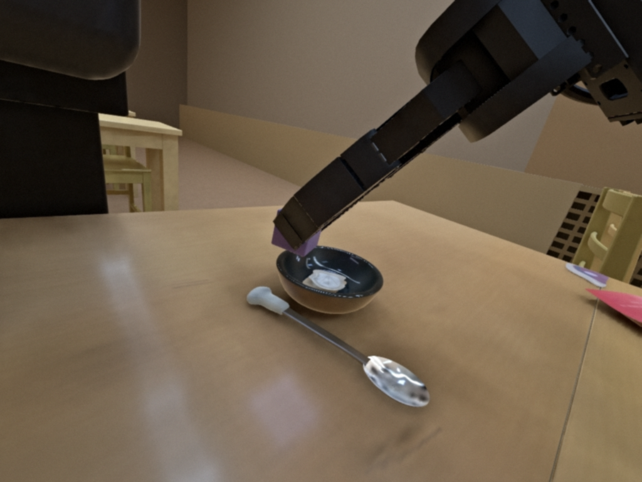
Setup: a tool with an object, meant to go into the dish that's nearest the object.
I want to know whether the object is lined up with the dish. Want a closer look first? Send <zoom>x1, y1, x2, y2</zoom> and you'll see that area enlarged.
<zoom>140, 30, 450, 340</zoom>
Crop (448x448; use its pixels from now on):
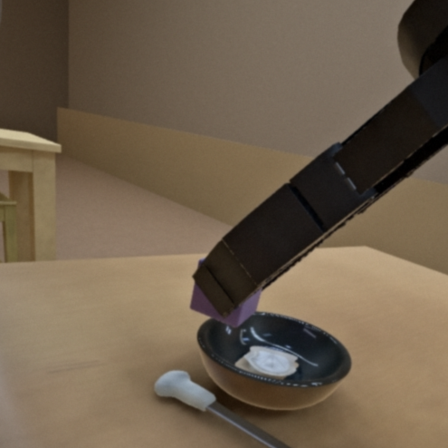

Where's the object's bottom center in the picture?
(223, 310)

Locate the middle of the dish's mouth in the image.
(275, 341)

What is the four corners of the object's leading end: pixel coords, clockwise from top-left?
(188, 309), (212, 294), (256, 311), (236, 328)

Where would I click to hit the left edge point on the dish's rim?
(206, 329)

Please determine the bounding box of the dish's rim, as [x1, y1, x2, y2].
[206, 312, 342, 380]

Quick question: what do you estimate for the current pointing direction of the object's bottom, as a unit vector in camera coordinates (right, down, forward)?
[-0.24, 0.89, 0.39]

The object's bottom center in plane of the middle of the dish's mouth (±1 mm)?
No

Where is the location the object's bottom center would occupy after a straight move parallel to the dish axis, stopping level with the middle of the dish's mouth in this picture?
(218, 342)

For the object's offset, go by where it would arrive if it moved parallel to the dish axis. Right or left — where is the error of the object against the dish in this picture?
Left

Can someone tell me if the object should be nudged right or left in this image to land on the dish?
It should be nudged right.

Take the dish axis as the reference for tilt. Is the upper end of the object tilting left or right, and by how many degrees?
Right, 4 degrees

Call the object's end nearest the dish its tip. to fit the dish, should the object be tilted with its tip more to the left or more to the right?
right

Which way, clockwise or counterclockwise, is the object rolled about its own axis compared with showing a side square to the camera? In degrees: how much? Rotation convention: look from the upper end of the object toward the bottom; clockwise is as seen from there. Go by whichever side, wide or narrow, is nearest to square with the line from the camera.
21° clockwise

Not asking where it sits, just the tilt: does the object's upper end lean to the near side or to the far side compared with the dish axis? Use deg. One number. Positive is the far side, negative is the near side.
-2

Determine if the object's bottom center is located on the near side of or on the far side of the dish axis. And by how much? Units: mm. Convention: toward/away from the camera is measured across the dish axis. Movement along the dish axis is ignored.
14 mm to the near side

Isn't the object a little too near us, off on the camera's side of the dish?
Yes

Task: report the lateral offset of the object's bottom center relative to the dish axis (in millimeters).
36
